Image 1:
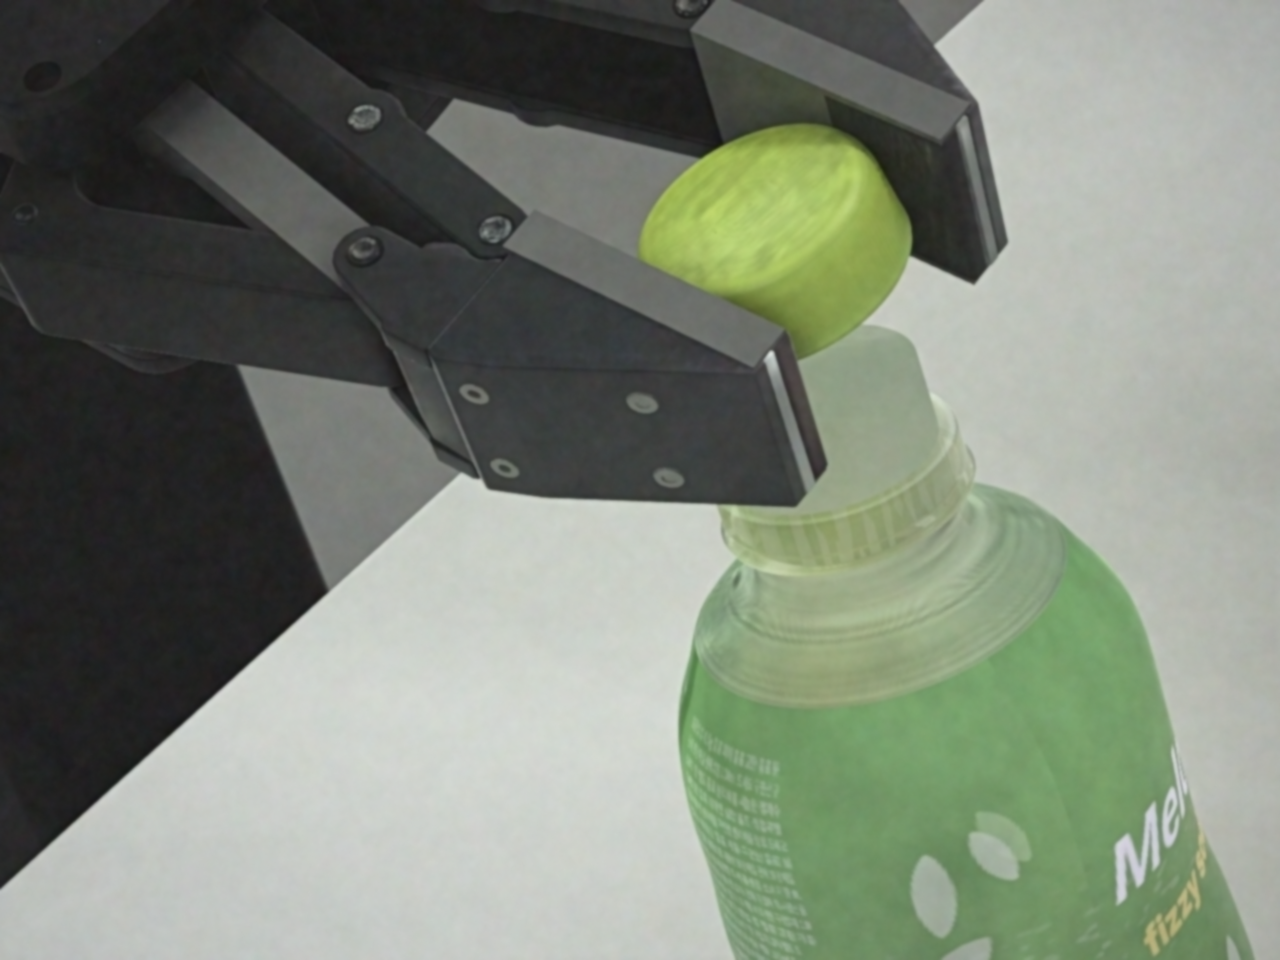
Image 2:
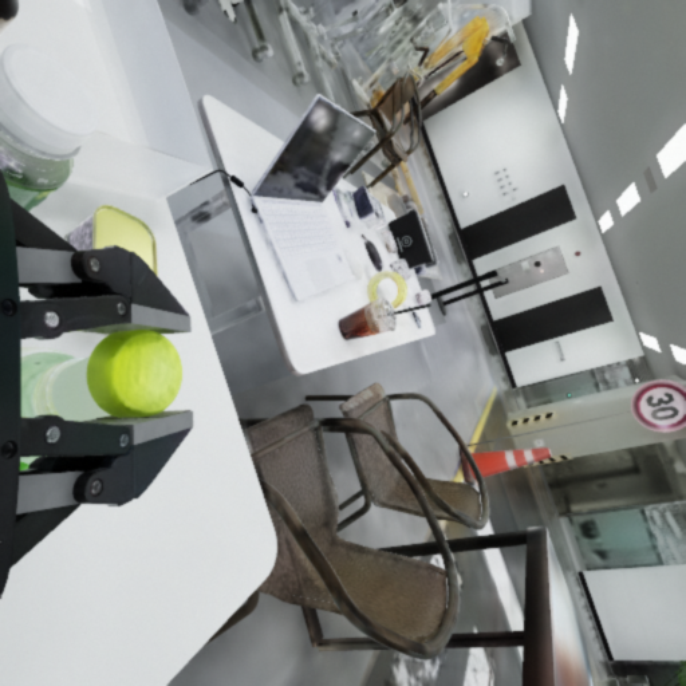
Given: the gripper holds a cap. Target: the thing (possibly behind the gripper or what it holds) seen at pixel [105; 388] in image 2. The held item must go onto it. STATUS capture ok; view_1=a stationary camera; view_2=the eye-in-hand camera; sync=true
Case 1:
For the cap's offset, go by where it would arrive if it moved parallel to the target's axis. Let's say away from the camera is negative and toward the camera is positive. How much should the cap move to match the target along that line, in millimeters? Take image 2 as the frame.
+0.7 mm

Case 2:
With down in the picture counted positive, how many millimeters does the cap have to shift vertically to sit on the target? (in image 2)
1.5 mm

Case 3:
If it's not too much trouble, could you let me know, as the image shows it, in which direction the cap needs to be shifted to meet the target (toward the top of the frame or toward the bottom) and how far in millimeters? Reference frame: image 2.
Toward the bottom of the frame, 1.5 mm

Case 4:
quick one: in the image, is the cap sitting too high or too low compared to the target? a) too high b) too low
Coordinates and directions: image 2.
a

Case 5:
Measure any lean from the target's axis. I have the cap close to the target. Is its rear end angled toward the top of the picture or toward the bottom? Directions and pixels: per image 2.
Bottom

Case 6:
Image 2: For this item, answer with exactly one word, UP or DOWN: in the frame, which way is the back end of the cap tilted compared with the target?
DOWN

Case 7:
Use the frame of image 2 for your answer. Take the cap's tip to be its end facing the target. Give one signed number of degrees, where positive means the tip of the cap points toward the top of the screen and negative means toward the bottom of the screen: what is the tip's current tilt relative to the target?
13
